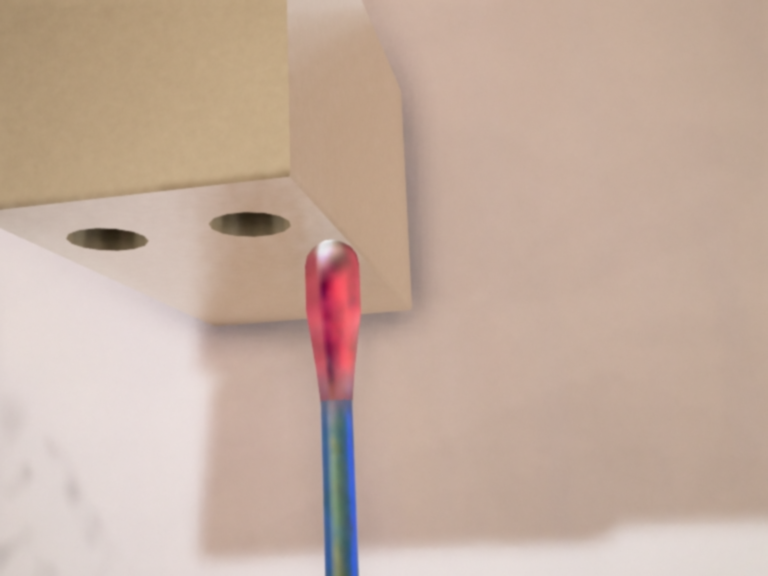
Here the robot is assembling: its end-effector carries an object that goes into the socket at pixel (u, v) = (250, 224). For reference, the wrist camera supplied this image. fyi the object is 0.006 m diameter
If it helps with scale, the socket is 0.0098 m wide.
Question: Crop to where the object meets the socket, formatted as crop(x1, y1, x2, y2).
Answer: crop(90, 50, 560, 520)
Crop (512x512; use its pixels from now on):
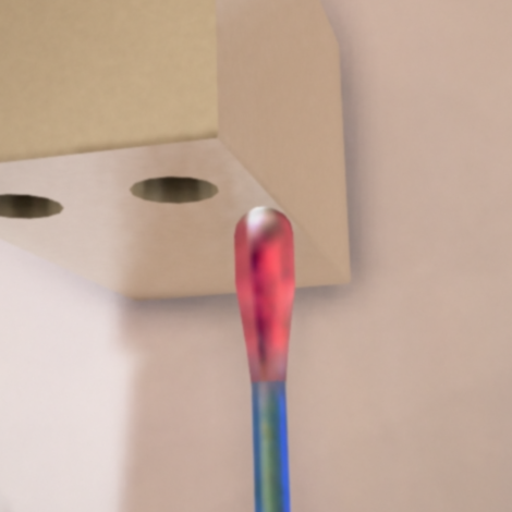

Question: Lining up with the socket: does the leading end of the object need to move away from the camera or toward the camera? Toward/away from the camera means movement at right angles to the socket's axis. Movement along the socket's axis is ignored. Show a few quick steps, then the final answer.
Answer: Leading end at [263, 207], socket at [174, 190]
Gap along the axis ≈ 4.7 mm
Pushed straight in, it lands at [261, 163]
Its miss has a component of 26.5 px toward the camera
Scale that way ≈ 2.94 px/mm
Offset = 26.5 / 2.94 = 9.0 mm
Final answer: Away

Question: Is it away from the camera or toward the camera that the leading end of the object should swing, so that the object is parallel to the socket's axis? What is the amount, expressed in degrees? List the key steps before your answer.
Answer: Leading end at [263, 207]
20 mm back along its center line: [269, 406]
If it were straight, that would be at [269, 406]
The difference has a component of 0.2 px away from the camera
At about 1.01 px/mm, that's 0.2 / 1.01 = 0.2 mm
Its tail end leans asin(0.2 / 20) = 1° that way, so its leading end points toward the camera
Final answer: Away, 1°

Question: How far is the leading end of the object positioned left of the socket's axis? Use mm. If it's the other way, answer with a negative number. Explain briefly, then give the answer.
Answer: Leading end at [263, 207], socket at [174, 190]
Gap along the axis ≈ 4.7 mm
Pushed straight in, it lands at [261, 163]
Its miss has a component of 87.7 px right
Scale that way ≈ 9.47 px/mm
Offset = 87.7 / 9.47 = 9.3 mm
Final answer: -9.3
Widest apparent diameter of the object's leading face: 49 px
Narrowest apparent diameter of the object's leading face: 13 px
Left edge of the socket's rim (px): [129, 191]
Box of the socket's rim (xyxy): [130, 176, 218, 203]
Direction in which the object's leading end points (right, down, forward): [-0.04, -0.98, 0.22]
